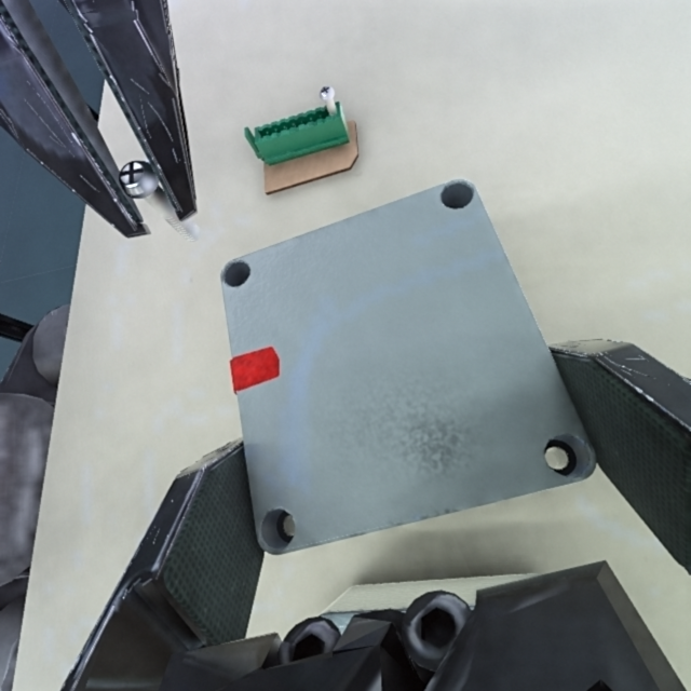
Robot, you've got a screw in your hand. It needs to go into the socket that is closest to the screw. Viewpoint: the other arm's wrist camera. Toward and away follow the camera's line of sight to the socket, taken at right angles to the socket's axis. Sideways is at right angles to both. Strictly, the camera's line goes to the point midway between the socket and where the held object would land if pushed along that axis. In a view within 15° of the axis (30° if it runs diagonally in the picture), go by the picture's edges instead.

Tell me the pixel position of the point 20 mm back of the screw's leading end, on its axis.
(144, 185)

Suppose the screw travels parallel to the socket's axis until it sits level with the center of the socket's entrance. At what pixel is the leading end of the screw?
(237, 274)

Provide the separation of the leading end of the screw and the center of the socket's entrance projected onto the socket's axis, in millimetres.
20.6 mm

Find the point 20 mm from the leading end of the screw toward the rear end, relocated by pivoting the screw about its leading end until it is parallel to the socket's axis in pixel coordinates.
(132, 179)

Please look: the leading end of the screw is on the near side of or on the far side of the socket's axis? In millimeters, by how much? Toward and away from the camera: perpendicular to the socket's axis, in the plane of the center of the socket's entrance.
near side, 0.5 mm

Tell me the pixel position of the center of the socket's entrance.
(236, 273)

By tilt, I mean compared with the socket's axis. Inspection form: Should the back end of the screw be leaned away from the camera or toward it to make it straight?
The back end should be leaned 9° away from the camera.

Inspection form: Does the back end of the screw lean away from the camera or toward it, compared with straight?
The back end leans 9° toward the camera.

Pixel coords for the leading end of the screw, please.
(194, 235)

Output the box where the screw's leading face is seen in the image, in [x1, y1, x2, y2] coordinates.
[185, 227, 203, 243]

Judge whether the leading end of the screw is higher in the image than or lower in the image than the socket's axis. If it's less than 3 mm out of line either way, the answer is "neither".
neither
